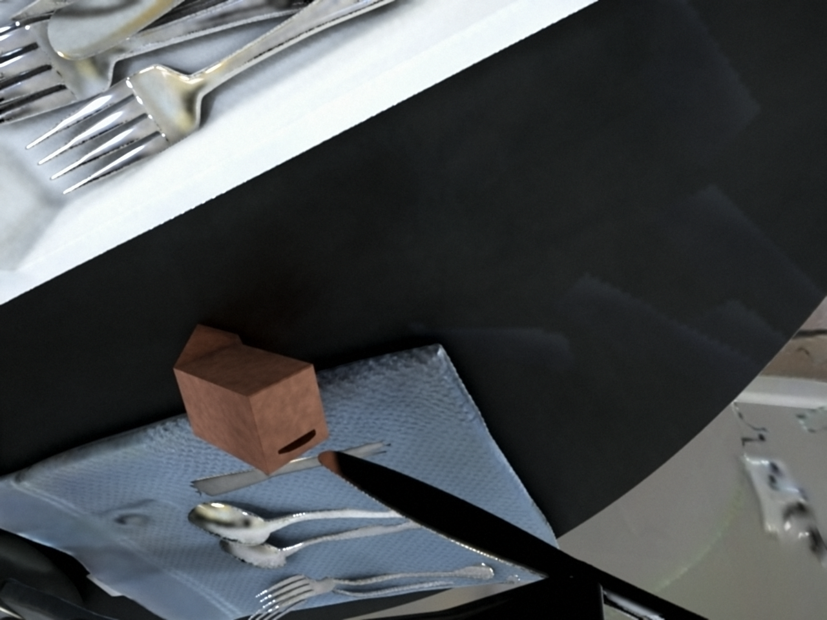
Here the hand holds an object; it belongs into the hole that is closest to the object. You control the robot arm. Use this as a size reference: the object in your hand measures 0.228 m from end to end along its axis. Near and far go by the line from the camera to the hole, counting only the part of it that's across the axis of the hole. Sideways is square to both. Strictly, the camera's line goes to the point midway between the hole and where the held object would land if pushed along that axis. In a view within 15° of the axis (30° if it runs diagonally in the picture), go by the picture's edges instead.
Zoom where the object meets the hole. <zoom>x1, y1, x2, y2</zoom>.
<zoom>210, 320, 420, 530</zoom>
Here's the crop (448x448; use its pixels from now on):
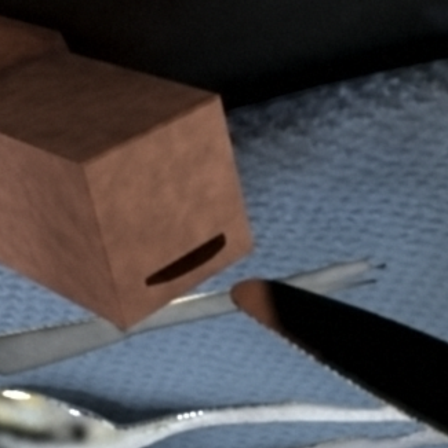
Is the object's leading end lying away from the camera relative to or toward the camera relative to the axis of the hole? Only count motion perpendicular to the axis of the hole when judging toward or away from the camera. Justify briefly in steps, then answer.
Leading end at (236, 284), hole at (187, 263)
Gap along the axis ≈ 3.7 mm
Pushed straight in, it lands at (224, 279)
Its miss has a component of 40.4 px away from the camera
Scale that way ≈ 3.97 px/mm
Offset = 40.4 / 3.97 = 10.2 mm
Answer: Away
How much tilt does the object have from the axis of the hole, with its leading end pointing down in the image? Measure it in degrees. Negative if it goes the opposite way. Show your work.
Leading end at (236, 284)
30 mm back along its center line: (342, 335)
If it were straight, that would be at (343, 332)
The difference has a component of 3.9 px down in the image
At about 5.97 px/mm, that's 3.9 / 5.97 = 0.7 mm
Its back end leans asin(0.7 / 30) = 1° that way, so its leading end points up in the image
Answer: -1
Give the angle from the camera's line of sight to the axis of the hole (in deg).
40°
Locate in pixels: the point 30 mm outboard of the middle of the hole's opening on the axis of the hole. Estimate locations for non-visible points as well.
(292, 309)
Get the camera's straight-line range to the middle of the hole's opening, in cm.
24.3 cm
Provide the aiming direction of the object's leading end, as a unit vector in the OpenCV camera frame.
[-0.72, -0.13, 0.68]
